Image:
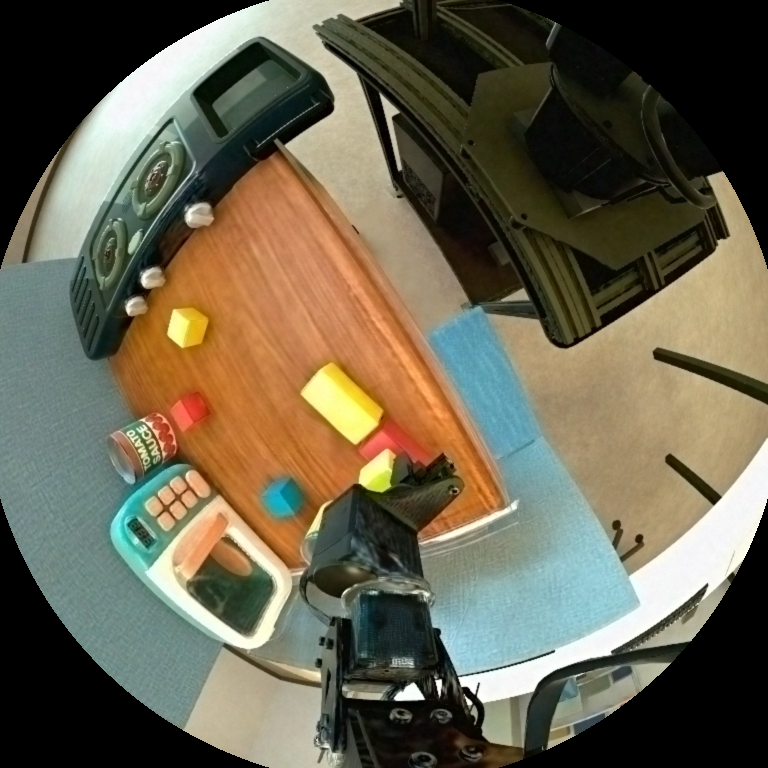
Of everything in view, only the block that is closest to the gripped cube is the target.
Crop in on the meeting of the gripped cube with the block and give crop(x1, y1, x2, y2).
crop(320, 380, 490, 550)
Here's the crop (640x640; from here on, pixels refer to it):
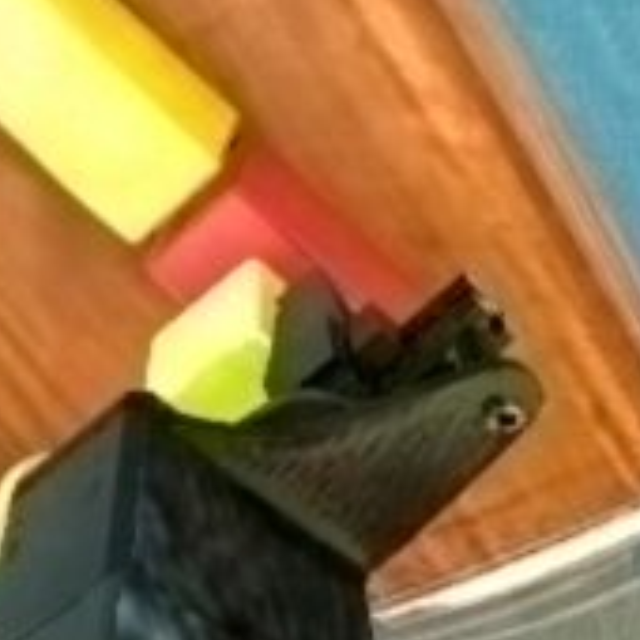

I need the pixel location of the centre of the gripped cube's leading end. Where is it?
(250, 341)

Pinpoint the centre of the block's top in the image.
(291, 322)

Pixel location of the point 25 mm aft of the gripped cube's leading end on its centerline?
(250, 410)

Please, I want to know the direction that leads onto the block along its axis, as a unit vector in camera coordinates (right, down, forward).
[0.14, -0.27, 0.95]

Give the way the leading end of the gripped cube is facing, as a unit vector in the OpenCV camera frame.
[0.01, -0.22, 0.97]

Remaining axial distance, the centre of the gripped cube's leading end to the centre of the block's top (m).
0.0085 m

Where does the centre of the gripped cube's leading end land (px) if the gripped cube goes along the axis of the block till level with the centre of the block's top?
(255, 319)

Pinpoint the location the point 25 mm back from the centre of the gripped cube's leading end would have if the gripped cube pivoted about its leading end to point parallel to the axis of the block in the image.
(232, 415)

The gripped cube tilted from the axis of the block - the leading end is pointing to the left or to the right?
left

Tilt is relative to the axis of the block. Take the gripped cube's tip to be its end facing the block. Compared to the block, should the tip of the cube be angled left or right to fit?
Right.

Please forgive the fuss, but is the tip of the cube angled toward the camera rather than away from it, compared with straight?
No

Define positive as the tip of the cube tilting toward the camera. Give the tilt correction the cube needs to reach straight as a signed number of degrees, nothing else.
4
